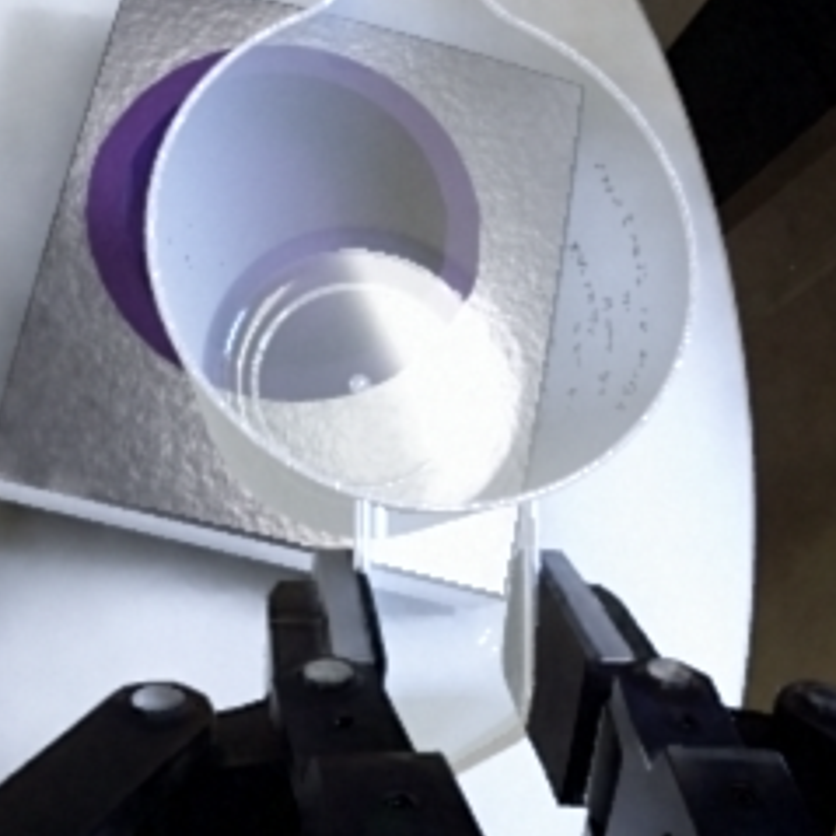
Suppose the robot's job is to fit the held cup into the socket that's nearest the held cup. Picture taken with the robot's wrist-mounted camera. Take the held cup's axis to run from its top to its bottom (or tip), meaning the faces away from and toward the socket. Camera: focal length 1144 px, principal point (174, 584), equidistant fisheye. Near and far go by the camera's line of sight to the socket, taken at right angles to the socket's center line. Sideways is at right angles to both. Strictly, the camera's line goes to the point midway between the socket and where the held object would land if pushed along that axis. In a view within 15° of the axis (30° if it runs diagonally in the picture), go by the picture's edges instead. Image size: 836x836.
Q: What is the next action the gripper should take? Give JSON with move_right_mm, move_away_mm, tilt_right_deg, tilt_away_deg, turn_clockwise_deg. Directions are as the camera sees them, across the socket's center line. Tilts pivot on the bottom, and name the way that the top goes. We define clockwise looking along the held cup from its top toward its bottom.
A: {"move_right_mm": -29.5, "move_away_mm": 33.0, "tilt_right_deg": 3, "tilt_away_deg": 1, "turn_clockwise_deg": 0}
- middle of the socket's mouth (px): (286, 211)
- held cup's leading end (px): (359, 385)
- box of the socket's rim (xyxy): [121, 72, 447, 366]
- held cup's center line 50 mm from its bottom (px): (395, 309)
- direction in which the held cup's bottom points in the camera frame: [0.03, 0.10, 0.99]
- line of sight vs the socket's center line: 25°
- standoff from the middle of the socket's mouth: 4.2 mm
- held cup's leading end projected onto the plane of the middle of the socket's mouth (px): (355, 391)
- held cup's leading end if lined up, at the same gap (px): (289, 204)
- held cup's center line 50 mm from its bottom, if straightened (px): (409, 310)
